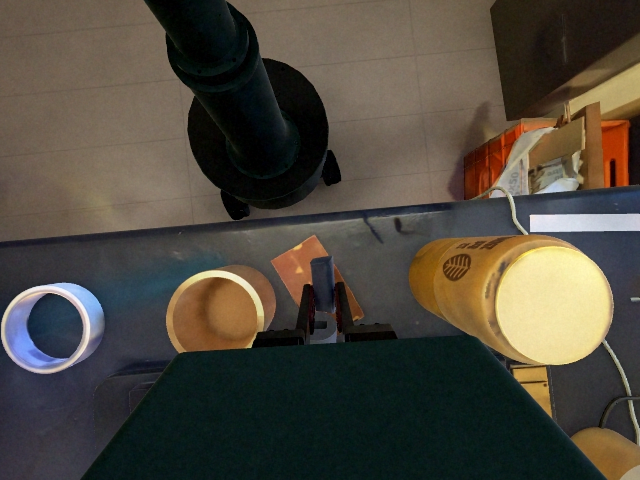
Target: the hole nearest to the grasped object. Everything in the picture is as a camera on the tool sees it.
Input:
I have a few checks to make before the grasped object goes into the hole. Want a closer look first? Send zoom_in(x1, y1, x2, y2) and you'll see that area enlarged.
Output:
zoom_in(270, 230, 390, 350)
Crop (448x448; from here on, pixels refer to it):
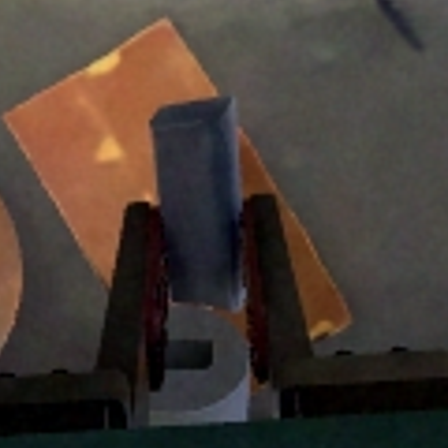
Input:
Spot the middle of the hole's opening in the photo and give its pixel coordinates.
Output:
(176, 354)
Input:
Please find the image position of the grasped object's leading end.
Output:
(206, 299)
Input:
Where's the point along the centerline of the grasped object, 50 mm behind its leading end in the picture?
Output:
(190, 108)
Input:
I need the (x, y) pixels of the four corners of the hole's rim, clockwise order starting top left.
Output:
(139, 340), (213, 340), (214, 369), (137, 369)
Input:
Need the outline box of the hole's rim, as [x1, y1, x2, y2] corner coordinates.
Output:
[137, 340, 214, 369]
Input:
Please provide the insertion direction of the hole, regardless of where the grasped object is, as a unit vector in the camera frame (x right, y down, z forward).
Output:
[0.00, 0.90, 0.44]
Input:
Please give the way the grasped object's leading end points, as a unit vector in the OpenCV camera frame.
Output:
[0.08, 0.89, 0.45]
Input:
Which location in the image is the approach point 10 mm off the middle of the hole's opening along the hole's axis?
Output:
(176, 322)
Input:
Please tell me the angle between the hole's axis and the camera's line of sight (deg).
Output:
45°
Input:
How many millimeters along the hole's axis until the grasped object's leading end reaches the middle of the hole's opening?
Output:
21.4 mm
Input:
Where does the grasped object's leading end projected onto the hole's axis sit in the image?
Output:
(176, 285)
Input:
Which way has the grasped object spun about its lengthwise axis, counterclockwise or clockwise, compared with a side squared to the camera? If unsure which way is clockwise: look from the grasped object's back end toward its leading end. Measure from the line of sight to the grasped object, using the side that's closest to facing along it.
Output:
Clockwise
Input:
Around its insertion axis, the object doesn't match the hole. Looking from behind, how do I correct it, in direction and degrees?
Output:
Counter-clockwise by 19°
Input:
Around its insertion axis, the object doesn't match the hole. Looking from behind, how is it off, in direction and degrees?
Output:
Clockwise by 19°
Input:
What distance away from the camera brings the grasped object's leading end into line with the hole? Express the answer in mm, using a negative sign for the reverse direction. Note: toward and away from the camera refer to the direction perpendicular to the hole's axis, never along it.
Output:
4.7
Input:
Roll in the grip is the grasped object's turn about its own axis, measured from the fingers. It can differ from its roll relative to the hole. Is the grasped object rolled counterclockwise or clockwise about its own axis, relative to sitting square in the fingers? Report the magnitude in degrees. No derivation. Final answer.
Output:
Clockwise, 19°
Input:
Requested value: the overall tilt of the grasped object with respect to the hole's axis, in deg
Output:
5°
